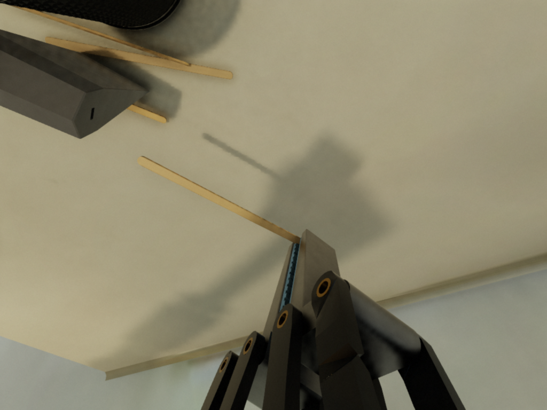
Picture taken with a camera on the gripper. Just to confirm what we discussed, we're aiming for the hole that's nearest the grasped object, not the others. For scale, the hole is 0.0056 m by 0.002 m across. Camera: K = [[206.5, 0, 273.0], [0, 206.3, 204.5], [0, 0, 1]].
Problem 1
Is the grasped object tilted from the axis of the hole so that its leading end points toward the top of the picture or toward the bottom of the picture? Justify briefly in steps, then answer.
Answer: Leading end at (138, 158)
50 mm back along its center line: (229, 205)
If it were straight, that would be at (231, 198)
The difference has a component of 7.0 px toward the bottom of the picture
At about 1.74 px/mm, that's 7.0 / 1.74 = 4.0 mm
Its rear end leans asin(4.0 / 50) = 5° that way, so its leading end points toward the top of the picture
So: up
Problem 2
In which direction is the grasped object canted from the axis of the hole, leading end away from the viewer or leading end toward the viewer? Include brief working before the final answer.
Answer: If it were straight, the grasped object would be seen about 78° from end-on
It's seen about 75° from end-on
Its rear end leans 78 - 75 = 3° toward the viewer, so its leading end points away from the viewer
So: away
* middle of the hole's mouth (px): (92, 113)
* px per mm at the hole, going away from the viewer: 1.2
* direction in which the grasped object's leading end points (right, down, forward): [-0.83, -0.46, -0.32]
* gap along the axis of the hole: 22.1 mm
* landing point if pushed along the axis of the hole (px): (84, 135)
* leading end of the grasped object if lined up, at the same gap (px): (146, 138)
